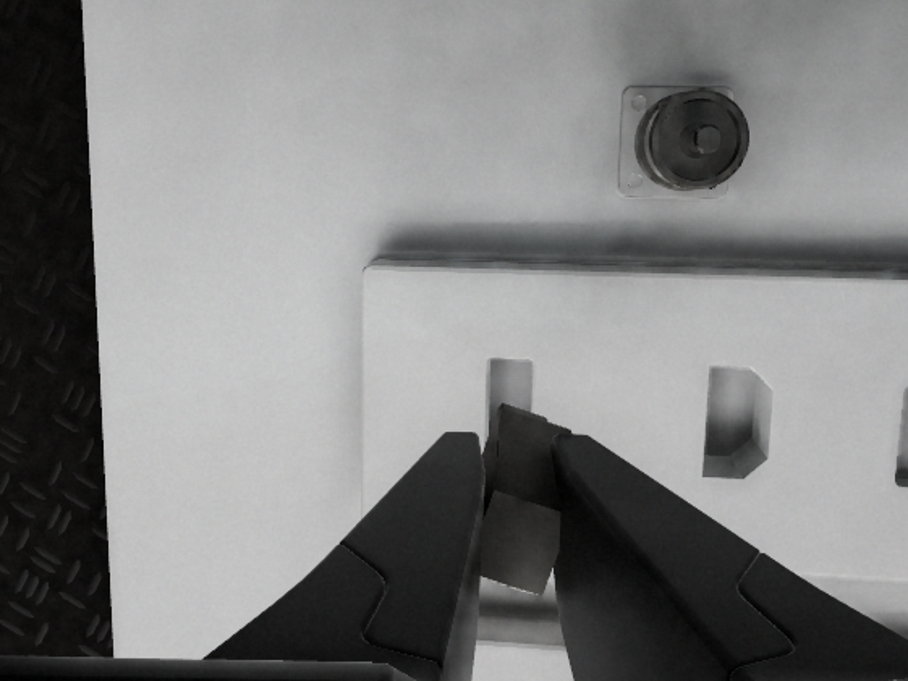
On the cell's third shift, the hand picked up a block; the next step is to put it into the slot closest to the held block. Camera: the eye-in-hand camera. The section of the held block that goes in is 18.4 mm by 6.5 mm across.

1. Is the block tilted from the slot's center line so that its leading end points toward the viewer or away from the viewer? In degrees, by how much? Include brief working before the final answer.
Leading end at (501, 472)
20 mm back along its center line: (514, 524)
If it were straight, that would be at (494, 529)
The difference has a component of 7.1 px toward the viewer
At about 8.22 px/mm, that's 7.1 / 8.22 = 0.9 mm
Its tail end leans asin(0.9 / 20) = 3° that way, so its leading end points away from the viewer
So: away, 3°
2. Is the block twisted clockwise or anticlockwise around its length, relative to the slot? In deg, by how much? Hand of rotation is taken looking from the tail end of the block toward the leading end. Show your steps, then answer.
Across its leading end, its midline runs from (479, 465) to (524, 480)
Matched to the slot, that would run from (477, 472) to (525, 473)
So it's rolled about 18° clockwise
So: clockwise, 18°
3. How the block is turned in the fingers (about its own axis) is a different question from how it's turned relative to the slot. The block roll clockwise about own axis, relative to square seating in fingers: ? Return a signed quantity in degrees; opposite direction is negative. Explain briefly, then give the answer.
Across its leading end, its midline runs from (479, 465) to (524, 480)
Square in the fingers, that would run from (477, 472) to (525, 473)
So it's rolled about 17° clockwise
So: 17
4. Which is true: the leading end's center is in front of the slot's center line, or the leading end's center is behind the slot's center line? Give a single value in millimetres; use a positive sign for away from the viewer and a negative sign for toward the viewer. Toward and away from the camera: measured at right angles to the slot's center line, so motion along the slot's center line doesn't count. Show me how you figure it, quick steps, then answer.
Leading end at (501, 472), slot at (508, 416)
Gap along the axis ≈ 28.5 mm
Pushed straight in, it lands at (508, 416)
Its miss has a component of 0.7 px away from the viewer
Scale that way ≈ 5.82 px/mm
Offset = 0.7 / 5.82 = 0.1 mm
So: 0.1
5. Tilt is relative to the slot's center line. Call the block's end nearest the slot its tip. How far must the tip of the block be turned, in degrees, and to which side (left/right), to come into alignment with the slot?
6 degrees, right
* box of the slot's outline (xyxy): [484, 357, 533, 473]
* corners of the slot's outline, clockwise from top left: (487, 357), (533, 359), (529, 473), (484, 471)
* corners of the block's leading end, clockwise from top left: (501, 402), (546, 417), (502, 541), (457, 526)
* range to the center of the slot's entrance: 15.6 cm
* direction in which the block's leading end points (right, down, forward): [0.00, -0.14, 0.99]
